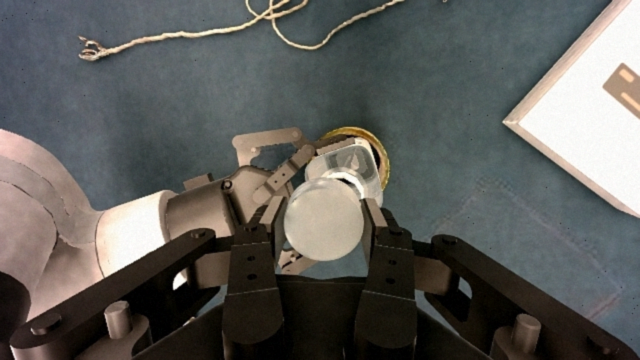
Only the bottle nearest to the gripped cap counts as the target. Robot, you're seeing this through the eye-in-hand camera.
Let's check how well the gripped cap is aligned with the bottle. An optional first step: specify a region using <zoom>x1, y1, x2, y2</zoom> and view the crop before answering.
<zoom>260, 120, 400, 260</zoom>
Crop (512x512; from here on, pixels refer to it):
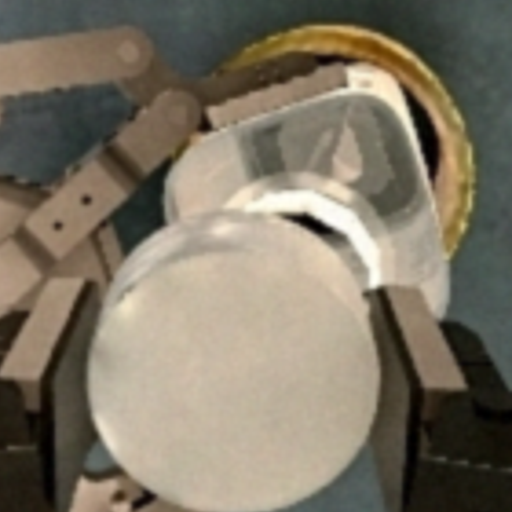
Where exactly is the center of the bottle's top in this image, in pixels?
(288, 294)
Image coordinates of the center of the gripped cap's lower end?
(234, 337)
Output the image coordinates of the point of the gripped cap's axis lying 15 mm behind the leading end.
(232, 379)
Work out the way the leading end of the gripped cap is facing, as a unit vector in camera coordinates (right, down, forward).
[0.03, -0.28, 0.96]
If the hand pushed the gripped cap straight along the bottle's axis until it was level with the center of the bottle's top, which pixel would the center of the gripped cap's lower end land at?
(263, 270)
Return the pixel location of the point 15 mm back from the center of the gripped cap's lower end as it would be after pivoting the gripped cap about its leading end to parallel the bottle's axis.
(219, 371)
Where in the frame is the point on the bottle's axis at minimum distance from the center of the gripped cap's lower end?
(264, 366)
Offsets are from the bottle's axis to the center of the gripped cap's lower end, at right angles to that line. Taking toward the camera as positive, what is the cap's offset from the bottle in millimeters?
3 mm
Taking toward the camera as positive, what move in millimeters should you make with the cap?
-3 mm
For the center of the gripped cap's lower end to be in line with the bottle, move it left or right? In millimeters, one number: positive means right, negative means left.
6
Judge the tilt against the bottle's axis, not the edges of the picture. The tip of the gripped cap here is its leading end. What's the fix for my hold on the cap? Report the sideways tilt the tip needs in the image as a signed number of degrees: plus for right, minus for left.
8°
